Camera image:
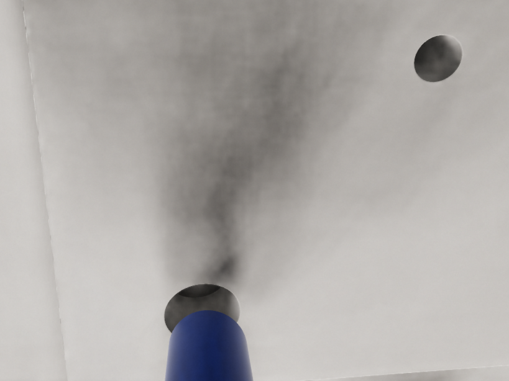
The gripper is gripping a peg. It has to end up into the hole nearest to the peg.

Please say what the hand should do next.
Swing the peg's tail end 4° right and 20° farther from the camera, pivoting on its leading end. Then push it straight in.
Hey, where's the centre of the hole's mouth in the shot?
(202, 314)
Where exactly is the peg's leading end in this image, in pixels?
(207, 347)
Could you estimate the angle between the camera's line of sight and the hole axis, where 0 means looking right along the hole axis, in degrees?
46°
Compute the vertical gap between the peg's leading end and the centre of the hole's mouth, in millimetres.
9.0 mm
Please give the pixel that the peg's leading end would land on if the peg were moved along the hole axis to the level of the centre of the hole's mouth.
(202, 313)
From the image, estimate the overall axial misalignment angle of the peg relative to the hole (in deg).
20°
